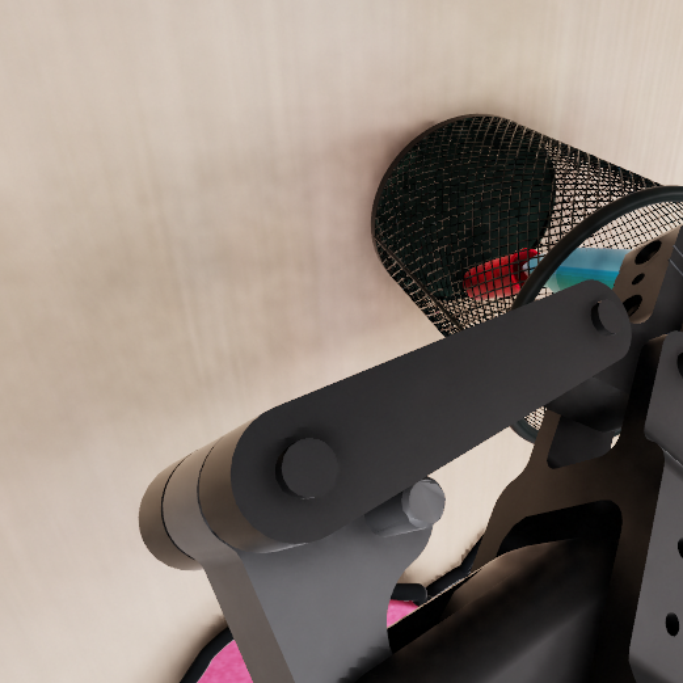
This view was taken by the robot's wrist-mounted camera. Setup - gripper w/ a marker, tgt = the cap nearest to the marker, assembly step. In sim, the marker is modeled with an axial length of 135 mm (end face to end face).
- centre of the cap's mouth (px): (529, 270)
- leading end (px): (526, 268)
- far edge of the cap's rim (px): (545, 266)
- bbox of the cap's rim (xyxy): [513, 251, 546, 289]
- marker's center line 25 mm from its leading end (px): (554, 271)
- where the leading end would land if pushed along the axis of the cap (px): (521, 269)

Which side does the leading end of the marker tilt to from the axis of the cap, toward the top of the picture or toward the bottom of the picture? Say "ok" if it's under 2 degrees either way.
up

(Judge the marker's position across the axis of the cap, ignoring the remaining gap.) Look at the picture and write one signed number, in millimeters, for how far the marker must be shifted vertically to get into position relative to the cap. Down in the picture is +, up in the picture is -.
+1 mm

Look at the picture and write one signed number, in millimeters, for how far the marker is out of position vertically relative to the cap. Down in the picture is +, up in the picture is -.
-1 mm

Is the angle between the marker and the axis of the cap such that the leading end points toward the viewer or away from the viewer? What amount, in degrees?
away, 10 degrees

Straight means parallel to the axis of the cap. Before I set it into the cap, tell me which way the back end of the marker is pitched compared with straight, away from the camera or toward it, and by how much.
Toward the camera by 10°

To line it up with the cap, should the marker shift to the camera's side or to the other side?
the other side

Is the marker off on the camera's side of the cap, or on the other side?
the camera's side
